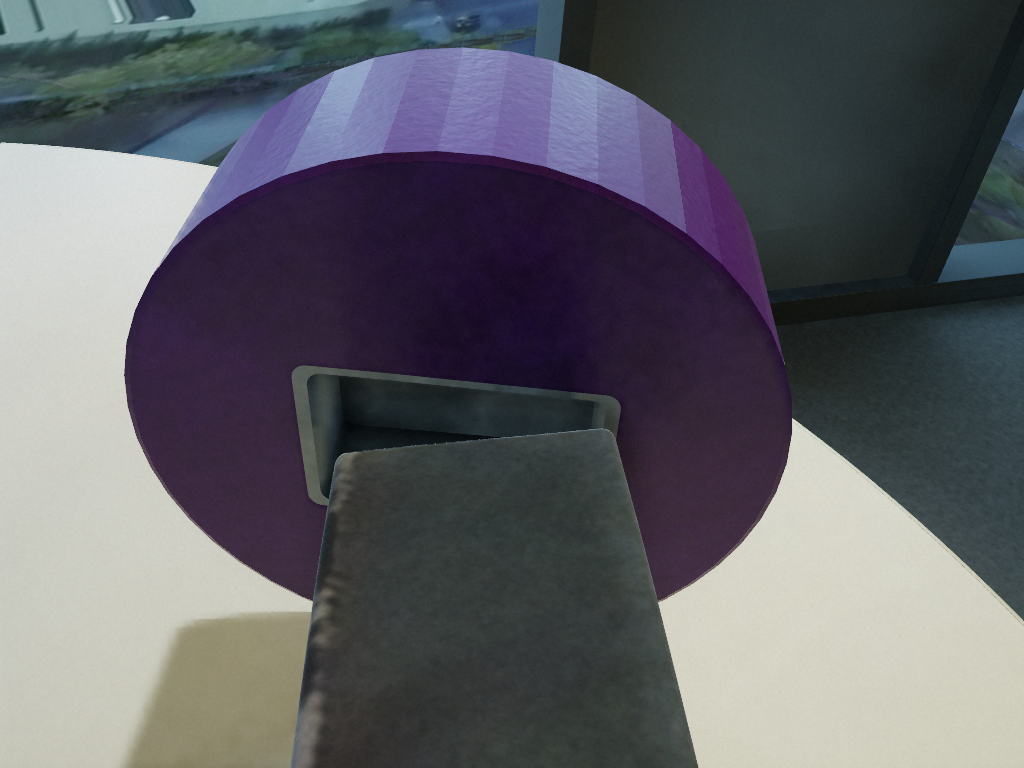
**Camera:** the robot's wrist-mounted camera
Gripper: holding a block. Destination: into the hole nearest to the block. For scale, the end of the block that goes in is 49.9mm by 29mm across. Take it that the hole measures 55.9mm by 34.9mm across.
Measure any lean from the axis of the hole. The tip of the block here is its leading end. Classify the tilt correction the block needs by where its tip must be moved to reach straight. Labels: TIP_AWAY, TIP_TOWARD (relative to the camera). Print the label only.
TIP_TOWARD
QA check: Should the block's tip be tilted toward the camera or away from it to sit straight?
The tip should be tilted 7° toward the camera.
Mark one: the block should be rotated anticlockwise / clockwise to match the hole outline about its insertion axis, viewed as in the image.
clockwise
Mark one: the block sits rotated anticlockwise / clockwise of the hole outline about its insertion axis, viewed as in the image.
anticlockwise
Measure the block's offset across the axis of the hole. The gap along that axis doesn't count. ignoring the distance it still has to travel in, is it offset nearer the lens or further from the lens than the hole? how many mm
nearer the lens, 3 mm
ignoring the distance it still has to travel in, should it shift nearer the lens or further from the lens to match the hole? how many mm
further from the lens, 3 mm
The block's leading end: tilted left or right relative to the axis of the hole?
Left
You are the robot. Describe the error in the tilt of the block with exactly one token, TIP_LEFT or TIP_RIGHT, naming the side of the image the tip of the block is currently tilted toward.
TIP_LEFT
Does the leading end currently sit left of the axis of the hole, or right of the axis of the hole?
Right
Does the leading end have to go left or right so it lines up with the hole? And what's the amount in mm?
Left, 6 mm
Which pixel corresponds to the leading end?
(482, 492)
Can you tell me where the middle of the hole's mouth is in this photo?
(455, 452)
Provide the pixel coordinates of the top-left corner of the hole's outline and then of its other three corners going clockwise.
(305, 372), (609, 398), (588, 522), (320, 499)
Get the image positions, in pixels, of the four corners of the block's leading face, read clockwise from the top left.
(335, 449), (610, 417), (616, 532), (365, 561)
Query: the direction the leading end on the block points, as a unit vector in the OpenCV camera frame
[-0.06, -0.57, 0.82]
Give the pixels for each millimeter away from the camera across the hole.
3.6
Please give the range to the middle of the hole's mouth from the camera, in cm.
18.3 cm
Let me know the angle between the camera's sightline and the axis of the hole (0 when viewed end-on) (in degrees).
46 deg
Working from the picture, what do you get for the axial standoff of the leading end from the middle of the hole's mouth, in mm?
12 mm
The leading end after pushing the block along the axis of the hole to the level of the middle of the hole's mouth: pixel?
(487, 446)
